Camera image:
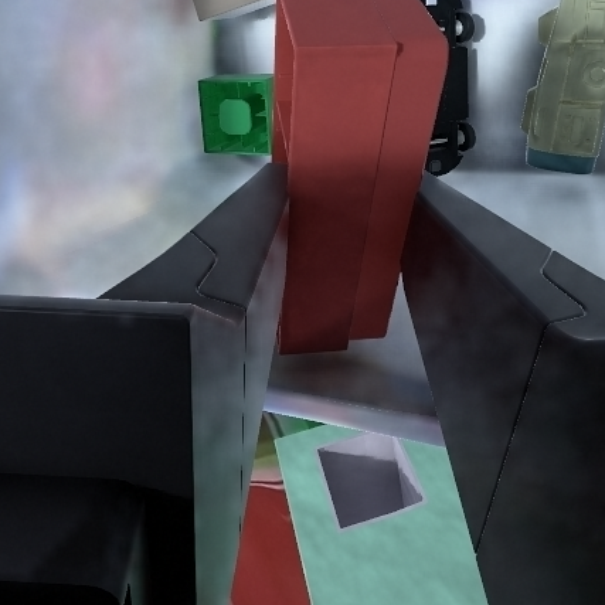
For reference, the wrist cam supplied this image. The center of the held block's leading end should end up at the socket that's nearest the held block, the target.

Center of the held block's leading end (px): [323, 306]
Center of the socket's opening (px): [367, 474]
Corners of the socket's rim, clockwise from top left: [316, 449], [391, 426], [424, 502], [340, 528]
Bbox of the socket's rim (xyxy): [316, 426, 424, 528]
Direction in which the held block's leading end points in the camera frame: [-0.02, 0.79, 0.61]
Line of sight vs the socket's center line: 34 deg
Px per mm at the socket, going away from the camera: 3.5
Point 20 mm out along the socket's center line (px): [358, 424]
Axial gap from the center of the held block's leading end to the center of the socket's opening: 67 mm
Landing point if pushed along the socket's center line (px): [360, 500]
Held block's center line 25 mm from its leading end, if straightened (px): [303, 207]

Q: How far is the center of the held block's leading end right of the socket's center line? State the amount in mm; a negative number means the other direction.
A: -3

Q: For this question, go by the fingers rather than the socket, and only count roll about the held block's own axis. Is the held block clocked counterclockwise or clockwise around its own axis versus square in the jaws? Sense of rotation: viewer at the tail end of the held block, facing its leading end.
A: Counterclockwise

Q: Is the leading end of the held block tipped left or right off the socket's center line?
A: Left

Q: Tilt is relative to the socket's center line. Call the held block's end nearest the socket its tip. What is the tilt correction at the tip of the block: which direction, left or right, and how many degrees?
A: Right, 11°

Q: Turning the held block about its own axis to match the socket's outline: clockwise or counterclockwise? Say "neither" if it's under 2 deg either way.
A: Counterclockwise

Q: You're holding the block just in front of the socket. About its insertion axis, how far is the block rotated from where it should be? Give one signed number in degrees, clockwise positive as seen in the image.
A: +6°

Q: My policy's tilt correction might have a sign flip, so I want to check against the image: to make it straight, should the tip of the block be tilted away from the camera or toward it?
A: The tip should be tilted toward the camera.

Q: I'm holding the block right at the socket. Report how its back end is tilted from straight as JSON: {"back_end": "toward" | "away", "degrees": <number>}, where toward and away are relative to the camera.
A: {"back_end": "toward", "degrees": 10}

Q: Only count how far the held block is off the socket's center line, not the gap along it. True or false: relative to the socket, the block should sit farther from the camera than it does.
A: True

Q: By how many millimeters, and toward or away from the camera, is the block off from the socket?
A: 7 mm toward the camera.

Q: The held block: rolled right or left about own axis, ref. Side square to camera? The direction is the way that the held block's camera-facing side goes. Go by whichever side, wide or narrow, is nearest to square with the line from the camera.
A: Right
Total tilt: 15 deg
